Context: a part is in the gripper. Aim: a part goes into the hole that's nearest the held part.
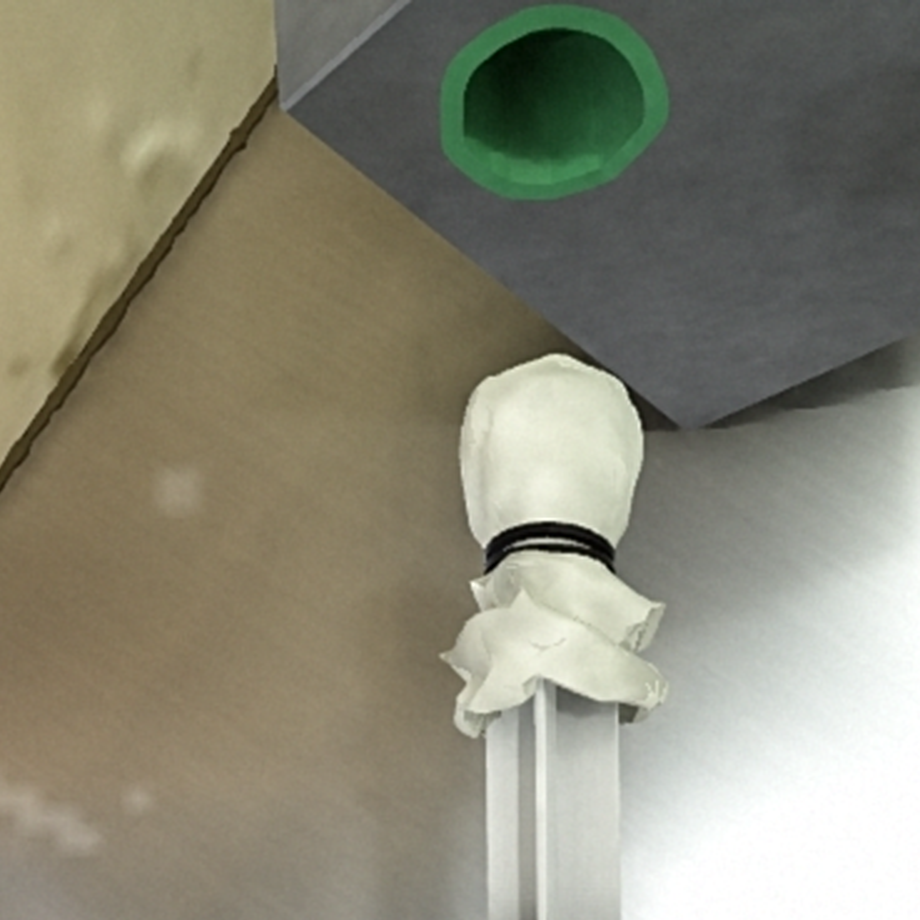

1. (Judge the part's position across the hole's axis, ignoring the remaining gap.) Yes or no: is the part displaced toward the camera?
Yes
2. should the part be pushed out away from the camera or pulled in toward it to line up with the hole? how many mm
pushed out away from the camera, 3 mm
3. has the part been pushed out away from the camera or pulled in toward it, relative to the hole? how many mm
pulled in toward the camera, 3 mm
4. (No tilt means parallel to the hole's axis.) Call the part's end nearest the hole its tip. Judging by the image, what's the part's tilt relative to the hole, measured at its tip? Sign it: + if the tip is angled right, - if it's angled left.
3°
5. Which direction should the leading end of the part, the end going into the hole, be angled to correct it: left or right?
left
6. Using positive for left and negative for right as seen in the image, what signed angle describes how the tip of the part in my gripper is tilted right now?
-3°
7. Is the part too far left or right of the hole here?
left
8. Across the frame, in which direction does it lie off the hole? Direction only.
left
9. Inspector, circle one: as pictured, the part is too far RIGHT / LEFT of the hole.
Left
